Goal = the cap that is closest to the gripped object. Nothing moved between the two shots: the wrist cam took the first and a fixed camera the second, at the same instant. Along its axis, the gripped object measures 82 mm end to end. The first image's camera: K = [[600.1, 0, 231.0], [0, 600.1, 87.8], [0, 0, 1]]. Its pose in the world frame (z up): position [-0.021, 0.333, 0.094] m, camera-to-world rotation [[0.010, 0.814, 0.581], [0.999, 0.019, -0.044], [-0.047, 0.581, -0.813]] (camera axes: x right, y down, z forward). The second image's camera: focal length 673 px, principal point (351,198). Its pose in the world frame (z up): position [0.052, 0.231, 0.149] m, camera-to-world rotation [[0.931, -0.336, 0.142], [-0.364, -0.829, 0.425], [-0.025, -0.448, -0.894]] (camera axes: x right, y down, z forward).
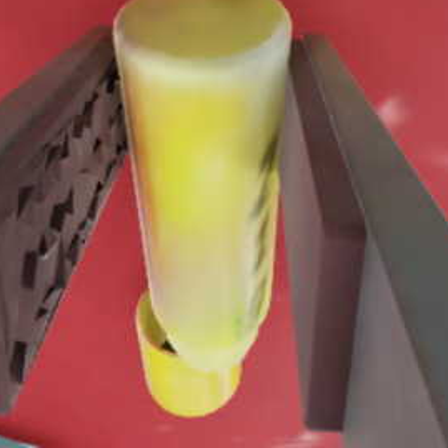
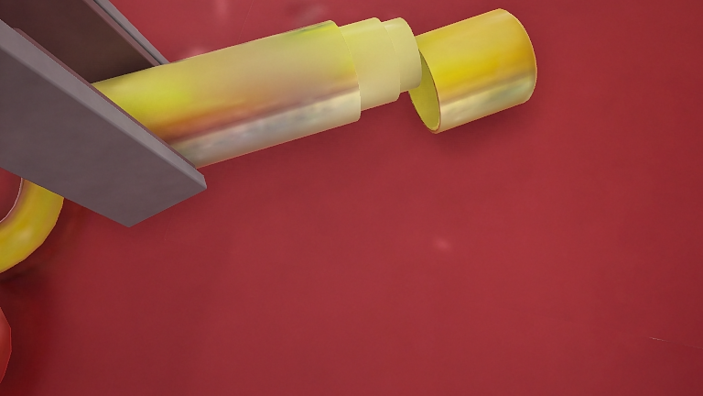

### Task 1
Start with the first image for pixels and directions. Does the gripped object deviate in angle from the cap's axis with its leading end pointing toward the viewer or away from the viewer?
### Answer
Away
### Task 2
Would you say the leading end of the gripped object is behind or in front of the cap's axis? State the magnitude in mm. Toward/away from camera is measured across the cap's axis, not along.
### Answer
7.4 mm in front
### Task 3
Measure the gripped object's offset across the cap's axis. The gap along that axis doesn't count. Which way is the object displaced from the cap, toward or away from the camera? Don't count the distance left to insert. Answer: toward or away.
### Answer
toward
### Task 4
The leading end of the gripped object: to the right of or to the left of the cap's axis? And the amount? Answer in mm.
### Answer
5.0 mm right
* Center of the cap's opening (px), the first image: (188,311)
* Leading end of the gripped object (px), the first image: (212,334)
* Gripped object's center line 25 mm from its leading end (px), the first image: (210,266)
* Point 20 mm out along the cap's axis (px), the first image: (183,254)
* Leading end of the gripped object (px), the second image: (407,53)
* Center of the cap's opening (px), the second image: (420,86)
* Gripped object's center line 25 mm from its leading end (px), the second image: (308,81)
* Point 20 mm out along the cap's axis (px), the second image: (344,112)
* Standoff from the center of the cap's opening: 1.3 mm
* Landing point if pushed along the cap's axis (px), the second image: (412,51)
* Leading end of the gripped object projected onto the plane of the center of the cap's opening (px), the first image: (212,338)
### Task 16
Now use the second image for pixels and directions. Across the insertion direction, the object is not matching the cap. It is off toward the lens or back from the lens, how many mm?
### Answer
Toward the lens, 2.0 mm.
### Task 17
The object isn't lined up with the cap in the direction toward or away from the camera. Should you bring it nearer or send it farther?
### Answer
Farther
